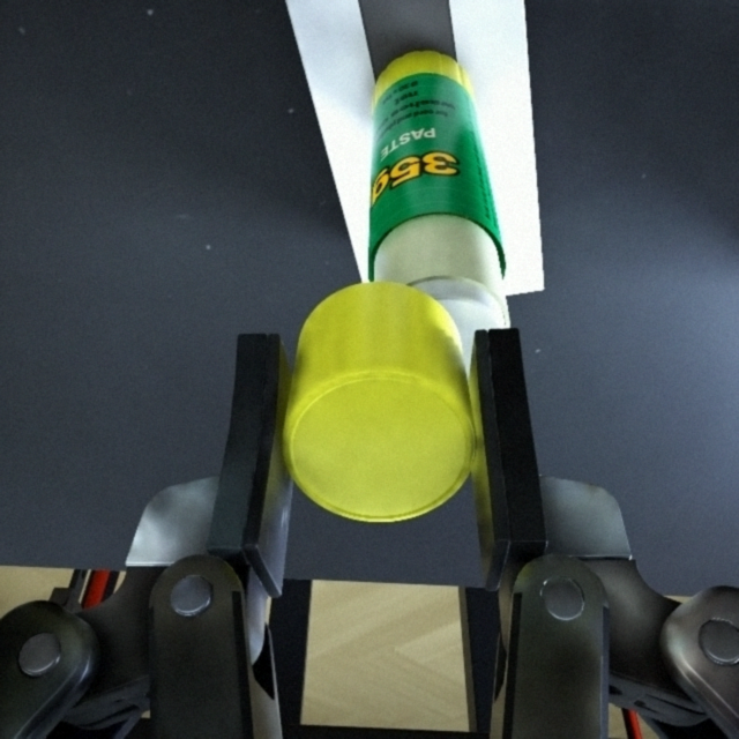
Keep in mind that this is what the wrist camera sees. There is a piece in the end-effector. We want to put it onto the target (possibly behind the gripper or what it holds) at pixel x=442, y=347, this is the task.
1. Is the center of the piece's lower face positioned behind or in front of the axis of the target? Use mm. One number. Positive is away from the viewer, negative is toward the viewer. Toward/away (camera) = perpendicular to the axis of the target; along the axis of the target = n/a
-4
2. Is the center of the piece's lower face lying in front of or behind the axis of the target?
in front
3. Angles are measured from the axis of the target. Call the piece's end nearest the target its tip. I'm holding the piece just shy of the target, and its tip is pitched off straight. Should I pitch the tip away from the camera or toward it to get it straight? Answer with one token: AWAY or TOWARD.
TOWARD
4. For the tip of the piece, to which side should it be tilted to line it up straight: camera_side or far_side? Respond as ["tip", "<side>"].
["tip", "camera_side"]
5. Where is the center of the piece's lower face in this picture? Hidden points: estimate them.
(379, 355)
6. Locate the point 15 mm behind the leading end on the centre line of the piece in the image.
(379, 400)
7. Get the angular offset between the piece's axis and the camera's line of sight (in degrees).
31
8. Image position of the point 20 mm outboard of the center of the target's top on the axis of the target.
(448, 424)
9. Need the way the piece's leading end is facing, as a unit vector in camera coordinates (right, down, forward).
[0.01, -0.53, 0.85]
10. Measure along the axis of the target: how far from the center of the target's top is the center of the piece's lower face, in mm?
6 mm
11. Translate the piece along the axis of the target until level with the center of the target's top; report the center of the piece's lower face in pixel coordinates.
(379, 334)
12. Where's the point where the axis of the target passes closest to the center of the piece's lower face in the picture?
(444, 367)
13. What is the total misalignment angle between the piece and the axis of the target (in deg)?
12
